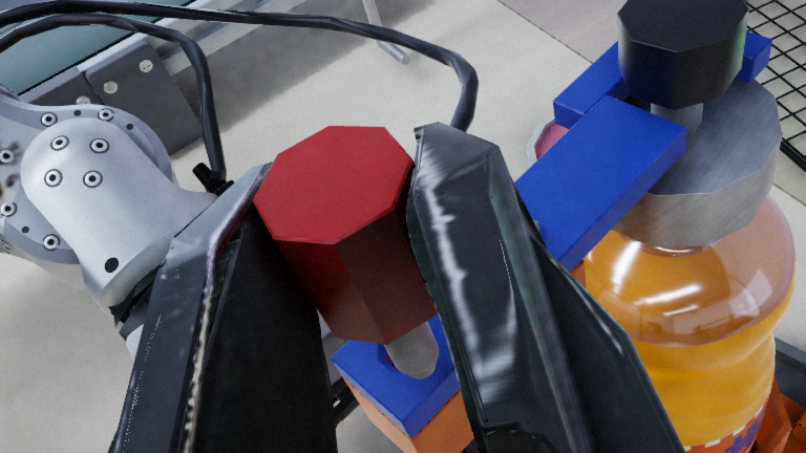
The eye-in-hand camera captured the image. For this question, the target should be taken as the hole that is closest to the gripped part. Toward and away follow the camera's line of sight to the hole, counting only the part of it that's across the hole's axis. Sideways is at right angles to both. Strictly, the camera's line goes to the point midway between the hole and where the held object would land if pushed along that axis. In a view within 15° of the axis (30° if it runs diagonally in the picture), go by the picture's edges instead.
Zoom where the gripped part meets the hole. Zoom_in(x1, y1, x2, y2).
zoom_in(290, 173, 570, 453)
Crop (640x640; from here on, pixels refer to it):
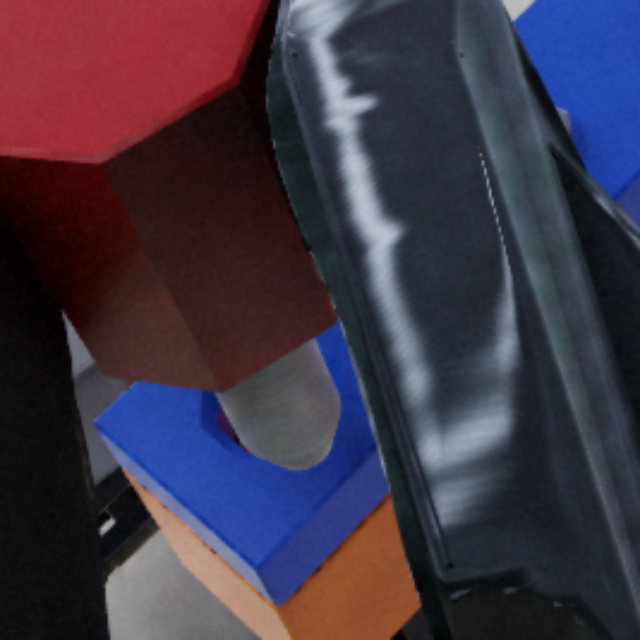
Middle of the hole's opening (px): [270, 393]
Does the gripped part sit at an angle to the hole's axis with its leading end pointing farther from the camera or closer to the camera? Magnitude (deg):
Closer, 1 degree
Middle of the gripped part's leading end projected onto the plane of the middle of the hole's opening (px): [319, 480]
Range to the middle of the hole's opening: 12.1 cm
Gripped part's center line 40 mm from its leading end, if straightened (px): [120, 45]
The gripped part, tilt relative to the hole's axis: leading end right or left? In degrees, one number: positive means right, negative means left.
+1
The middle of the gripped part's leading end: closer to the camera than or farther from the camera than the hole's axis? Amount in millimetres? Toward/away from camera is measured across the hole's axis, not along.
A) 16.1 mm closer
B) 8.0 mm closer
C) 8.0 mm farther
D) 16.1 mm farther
B
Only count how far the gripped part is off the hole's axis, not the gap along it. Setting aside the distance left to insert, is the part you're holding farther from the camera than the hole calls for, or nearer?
Nearer
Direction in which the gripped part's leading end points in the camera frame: [0.26, 0.63, 0.73]
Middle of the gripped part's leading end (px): [302, 443]
